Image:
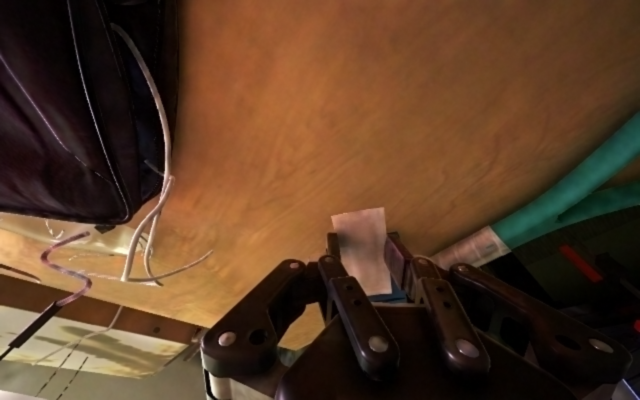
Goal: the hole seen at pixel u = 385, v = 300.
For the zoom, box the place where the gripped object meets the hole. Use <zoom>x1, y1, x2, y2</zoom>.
<zoom>280, 190, 430, 340</zoom>
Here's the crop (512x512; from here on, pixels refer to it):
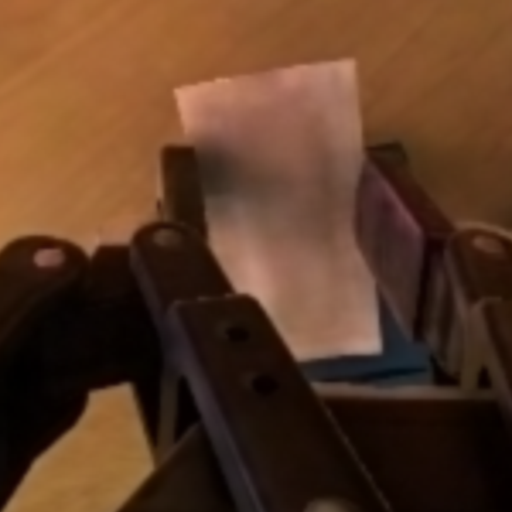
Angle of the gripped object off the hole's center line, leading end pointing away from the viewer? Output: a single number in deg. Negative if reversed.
-6
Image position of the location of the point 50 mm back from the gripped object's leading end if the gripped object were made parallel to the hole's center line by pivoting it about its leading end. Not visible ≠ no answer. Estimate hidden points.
(280, 251)
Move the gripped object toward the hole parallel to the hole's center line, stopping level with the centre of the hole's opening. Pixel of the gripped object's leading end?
(320, 384)
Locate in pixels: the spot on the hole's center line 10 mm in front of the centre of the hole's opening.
(357, 361)
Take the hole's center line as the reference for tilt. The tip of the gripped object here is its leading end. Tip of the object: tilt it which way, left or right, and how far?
4° to the right
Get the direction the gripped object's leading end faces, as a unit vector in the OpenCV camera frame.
[0.22, 0.82, 0.53]
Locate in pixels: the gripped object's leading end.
(312, 359)
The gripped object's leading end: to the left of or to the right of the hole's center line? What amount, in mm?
left, 11 mm
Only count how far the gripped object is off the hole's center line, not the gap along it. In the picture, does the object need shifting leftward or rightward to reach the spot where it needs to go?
It needs shifting rightward.
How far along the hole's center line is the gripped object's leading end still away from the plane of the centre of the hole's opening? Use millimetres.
14 mm
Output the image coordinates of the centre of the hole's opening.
(361, 378)
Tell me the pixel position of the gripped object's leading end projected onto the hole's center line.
(355, 353)
